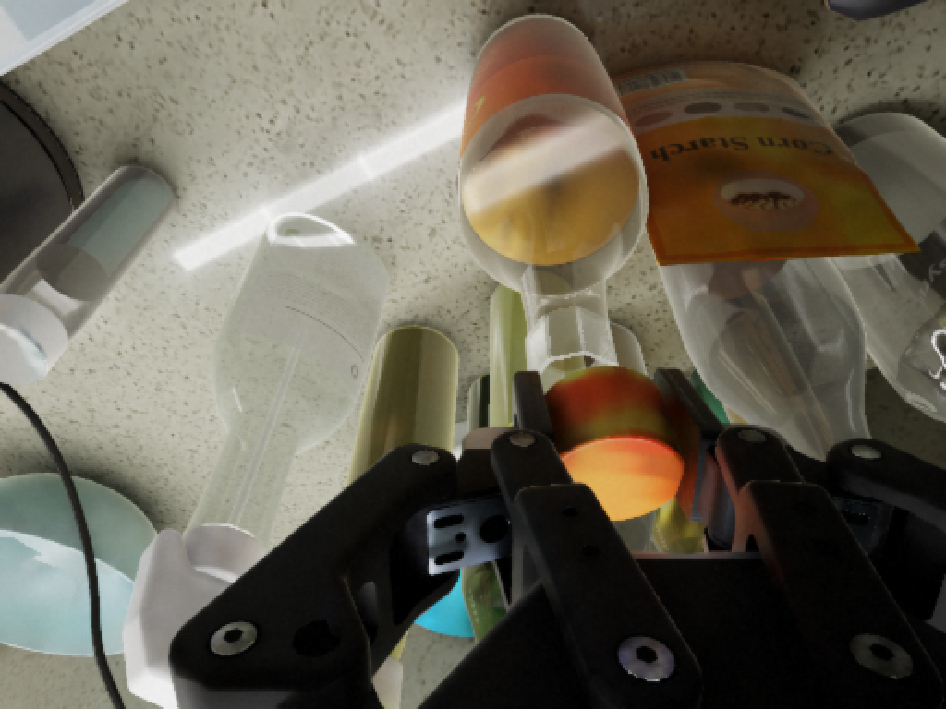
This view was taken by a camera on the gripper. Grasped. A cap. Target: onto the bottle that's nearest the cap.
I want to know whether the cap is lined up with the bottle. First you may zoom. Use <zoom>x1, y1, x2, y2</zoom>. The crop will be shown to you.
<zoom>460, 270, 710, 520</zoom>
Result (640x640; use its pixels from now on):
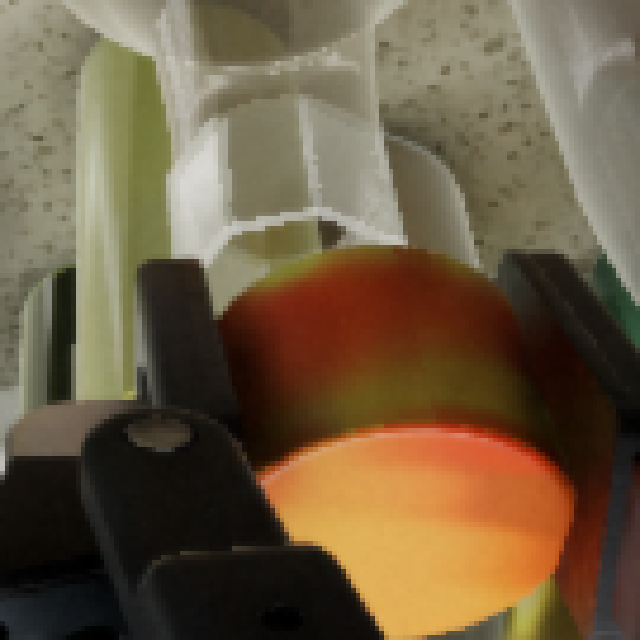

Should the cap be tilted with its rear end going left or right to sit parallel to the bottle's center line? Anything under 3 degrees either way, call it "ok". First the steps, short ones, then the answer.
Leading end at [359, 354]
20 mm back along its center line: [391, 518]
If it were straight, that would be at [386, 515]
The difference has a component of 4.7 px right
At about 11.58 px/mm, that's 4.7 / 11.58 = 0.4 mm
Its rear end leans asin(0.4 / 20) = 1° that way, so its leading end points left
=> ok

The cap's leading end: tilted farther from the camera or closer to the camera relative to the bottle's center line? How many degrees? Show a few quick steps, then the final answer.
Leading end at [359, 354]
20 mm back along its center line: [391, 518]
If it were straight, that would be at [386, 515]
The difference has a component of 3.4 px farther from the camera
At about 7.2 px/mm, that's 3.4 / 7.2 = 0.5 mm
Its rear end leans asin(0.5 / 20) = 1° that way, so its leading end points closer to the camera
=> closer, 1 degree

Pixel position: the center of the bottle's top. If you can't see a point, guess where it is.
[296, 298]

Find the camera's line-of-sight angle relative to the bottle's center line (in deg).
44 degrees

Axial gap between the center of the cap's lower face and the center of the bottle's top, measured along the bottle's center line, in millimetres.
11.4 mm

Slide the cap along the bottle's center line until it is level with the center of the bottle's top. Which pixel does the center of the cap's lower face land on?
[345, 275]

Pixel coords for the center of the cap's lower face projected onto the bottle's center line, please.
[307, 377]
